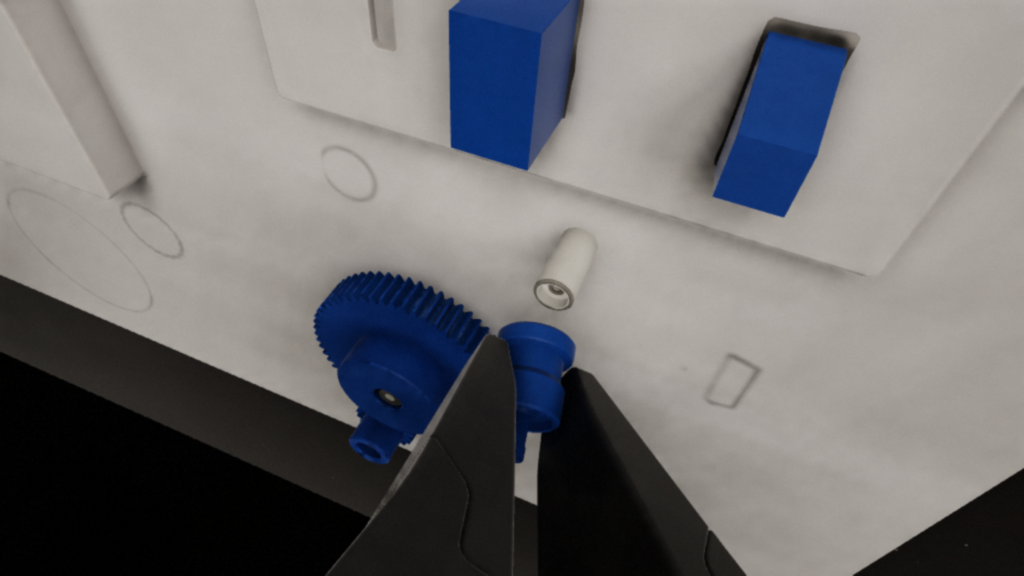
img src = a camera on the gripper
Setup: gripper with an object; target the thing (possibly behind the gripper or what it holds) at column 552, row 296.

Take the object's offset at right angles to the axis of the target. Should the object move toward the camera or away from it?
away
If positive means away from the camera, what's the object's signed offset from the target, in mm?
-1.7 mm
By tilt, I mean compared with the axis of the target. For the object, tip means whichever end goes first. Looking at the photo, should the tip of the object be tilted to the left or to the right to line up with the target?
To the right.
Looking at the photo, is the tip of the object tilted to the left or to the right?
To the left.
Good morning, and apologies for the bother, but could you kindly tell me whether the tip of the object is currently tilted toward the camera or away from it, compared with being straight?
Toward
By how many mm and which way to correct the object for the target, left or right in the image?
1.0 mm left
